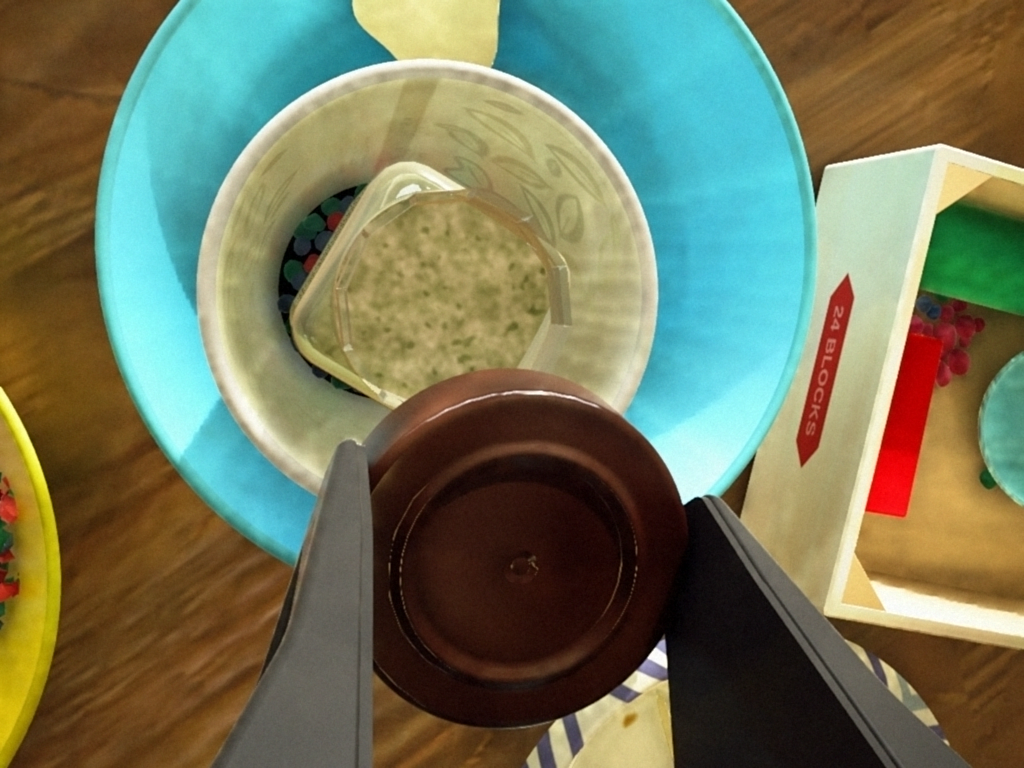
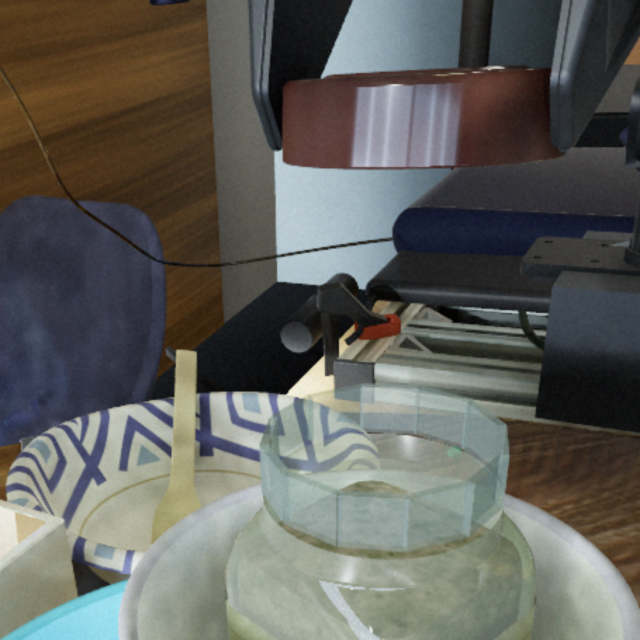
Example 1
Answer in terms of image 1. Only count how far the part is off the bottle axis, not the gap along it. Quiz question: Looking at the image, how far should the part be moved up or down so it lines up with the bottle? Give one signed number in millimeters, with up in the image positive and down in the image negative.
+28.7 mm

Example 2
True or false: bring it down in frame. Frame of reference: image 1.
False

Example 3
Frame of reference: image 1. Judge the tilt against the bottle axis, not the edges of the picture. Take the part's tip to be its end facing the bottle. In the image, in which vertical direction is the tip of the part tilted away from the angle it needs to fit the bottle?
Up

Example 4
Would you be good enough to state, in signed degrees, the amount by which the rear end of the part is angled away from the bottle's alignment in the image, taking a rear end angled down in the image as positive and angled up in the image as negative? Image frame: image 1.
+7.5°

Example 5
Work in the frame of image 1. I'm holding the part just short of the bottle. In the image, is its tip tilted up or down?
Up
